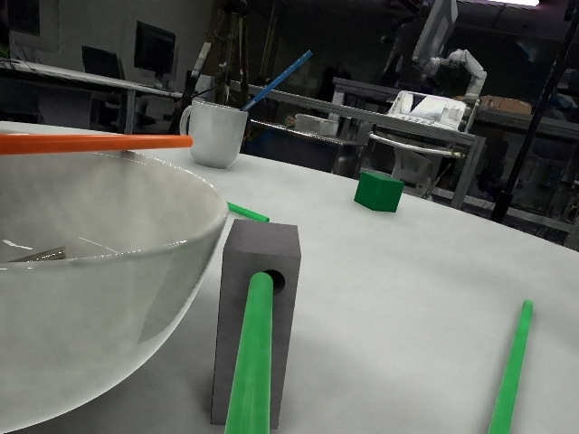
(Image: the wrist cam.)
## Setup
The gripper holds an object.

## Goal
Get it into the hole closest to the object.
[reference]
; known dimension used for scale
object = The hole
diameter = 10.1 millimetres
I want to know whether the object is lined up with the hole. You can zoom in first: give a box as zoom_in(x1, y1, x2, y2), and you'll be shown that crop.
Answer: zoom_in(220, 250, 320, 350)
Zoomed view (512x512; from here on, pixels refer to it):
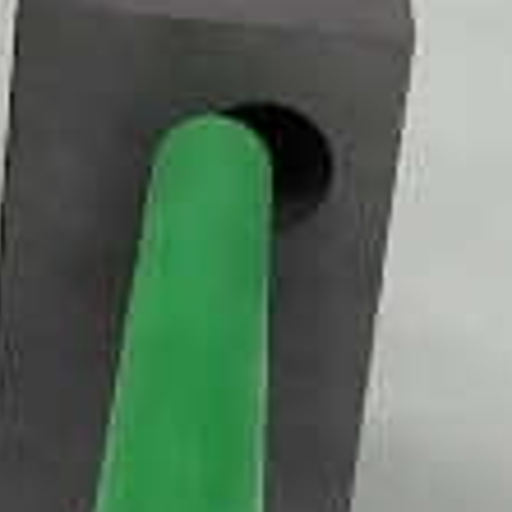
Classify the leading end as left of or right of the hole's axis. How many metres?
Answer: Left, 0.0033 m
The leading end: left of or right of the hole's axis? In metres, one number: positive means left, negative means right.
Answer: 0.0033
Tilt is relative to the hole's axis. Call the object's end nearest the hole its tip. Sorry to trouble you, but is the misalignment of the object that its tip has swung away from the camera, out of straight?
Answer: Yes
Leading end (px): [212, 170]
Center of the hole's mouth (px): [260, 169]
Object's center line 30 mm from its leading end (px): [191, 400]
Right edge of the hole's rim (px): [334, 174]
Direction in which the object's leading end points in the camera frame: [-0.03, -0.25, 0.97]
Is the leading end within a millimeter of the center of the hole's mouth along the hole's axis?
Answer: Yes
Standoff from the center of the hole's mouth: 0.0005 m
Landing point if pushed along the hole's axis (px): [212, 166]
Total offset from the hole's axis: 0.0033 m
